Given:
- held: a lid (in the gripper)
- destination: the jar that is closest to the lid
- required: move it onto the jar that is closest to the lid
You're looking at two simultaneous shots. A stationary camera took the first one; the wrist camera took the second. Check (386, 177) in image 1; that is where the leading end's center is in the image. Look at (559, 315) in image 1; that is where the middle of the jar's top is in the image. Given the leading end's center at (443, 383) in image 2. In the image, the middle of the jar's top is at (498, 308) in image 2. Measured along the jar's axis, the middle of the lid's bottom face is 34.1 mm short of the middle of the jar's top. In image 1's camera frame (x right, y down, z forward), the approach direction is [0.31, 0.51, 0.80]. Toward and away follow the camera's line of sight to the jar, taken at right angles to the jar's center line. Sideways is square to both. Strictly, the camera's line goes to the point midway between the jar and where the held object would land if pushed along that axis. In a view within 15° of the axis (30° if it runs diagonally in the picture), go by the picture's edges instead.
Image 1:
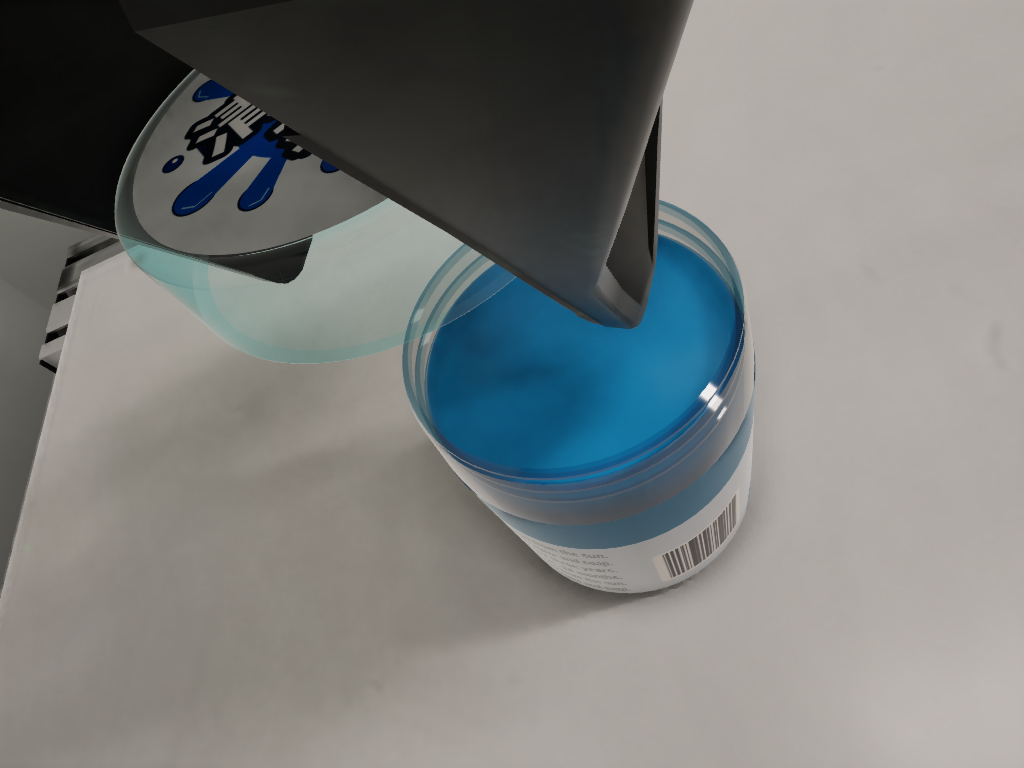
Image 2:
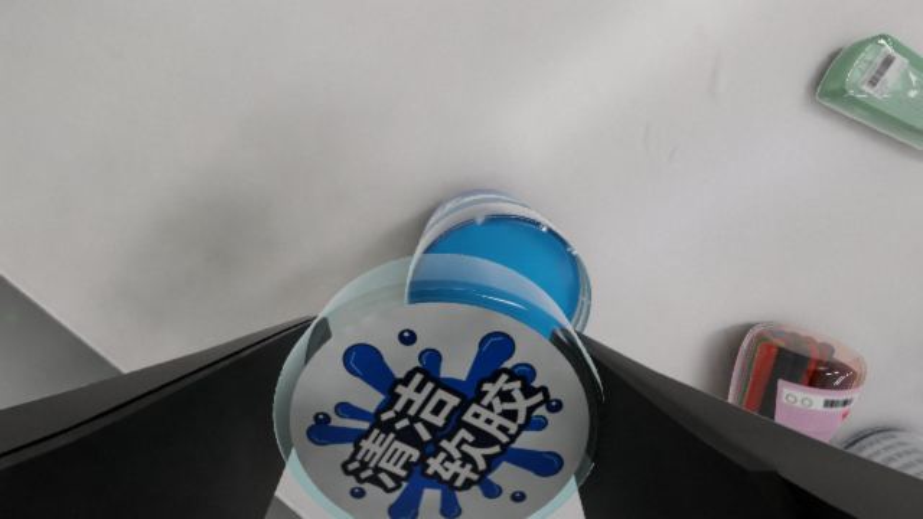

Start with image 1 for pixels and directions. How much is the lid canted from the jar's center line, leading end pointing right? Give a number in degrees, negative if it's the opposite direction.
0
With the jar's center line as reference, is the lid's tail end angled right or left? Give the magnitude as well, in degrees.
0 degrees
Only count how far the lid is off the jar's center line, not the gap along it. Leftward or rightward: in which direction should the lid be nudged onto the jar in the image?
Rightward
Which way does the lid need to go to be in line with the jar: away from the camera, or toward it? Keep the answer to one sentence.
It needs to go toward the camera.
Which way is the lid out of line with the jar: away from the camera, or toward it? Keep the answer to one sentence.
It is out of line away from the camera.
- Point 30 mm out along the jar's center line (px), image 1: (506, 188)
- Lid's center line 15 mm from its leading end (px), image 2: (440, 434)
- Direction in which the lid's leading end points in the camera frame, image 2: [-0.01, -0.31, 0.95]
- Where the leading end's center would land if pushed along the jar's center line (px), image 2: (446, 316)
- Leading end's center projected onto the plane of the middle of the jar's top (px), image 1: (470, 316)
